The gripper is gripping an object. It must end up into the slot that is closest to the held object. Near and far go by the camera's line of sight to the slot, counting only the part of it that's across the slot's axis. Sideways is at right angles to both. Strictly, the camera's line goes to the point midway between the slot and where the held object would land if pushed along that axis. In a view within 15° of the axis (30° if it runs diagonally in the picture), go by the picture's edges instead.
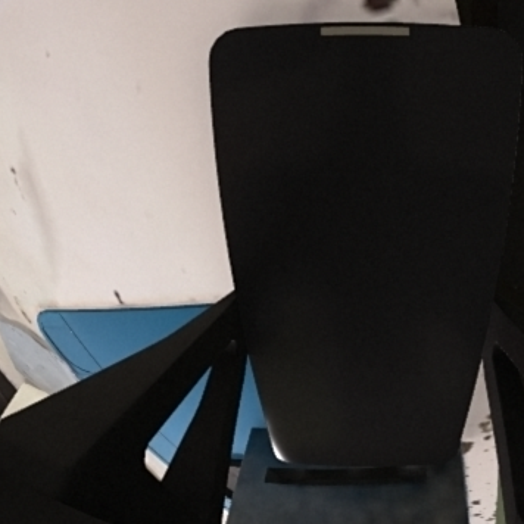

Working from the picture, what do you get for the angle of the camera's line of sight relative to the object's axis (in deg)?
32
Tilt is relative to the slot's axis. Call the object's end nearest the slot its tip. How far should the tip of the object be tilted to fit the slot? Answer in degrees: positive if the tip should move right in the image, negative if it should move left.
+15°
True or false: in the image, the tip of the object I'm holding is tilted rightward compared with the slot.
False
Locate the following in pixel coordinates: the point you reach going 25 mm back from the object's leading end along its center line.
(365, 423)
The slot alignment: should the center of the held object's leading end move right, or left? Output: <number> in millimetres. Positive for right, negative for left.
-12.4
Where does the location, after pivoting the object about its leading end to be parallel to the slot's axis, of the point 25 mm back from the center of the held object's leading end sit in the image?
(348, 431)
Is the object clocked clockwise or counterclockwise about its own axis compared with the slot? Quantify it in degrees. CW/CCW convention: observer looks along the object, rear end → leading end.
4° counterclockwise
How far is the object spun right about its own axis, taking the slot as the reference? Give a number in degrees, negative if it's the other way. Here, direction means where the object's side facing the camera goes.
4
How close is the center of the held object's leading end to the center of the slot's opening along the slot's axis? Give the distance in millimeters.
10.3 mm
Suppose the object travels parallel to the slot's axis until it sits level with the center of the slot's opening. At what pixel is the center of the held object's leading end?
(372, 469)
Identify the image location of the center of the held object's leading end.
(365, 459)
